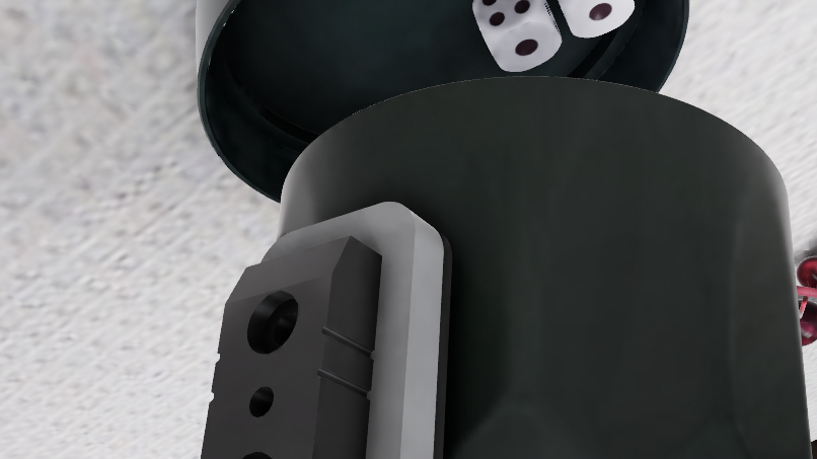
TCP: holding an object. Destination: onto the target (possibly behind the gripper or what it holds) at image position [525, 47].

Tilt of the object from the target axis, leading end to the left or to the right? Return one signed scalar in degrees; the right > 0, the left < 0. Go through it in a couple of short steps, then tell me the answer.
Leading end at (532, 232)
30 mm back along its center line: (531, 423)
If it were straight, that would be at (593, 415)
The difference has a component of 61.9 px to the left
At about 7.3 px/mm, that's 61.9 / 7.3 = 8.5 mm
Its rear end leans asin(8.5 / 30) = 16° that way, so its leading end points to the right
Answer: +16
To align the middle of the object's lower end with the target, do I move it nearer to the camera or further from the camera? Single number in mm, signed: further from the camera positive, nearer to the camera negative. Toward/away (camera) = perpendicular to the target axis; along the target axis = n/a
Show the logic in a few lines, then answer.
Leading end at (532, 232), target at (525, 47)
Gap along the axis ≈ 35.0 mm
Pushed straight on, it lands at (474, 58)
Its miss has a component of 7.7 px nearer to the camera
Scale that way ≈ 3.89 px/mm
Offset = 7.7 / 3.89 = 2.0 mm
Answer: +2.0
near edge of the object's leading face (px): (474, 78)
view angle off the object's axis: 61°
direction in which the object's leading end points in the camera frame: [0.02, -0.90, 0.44]
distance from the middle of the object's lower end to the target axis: 8.9 mm
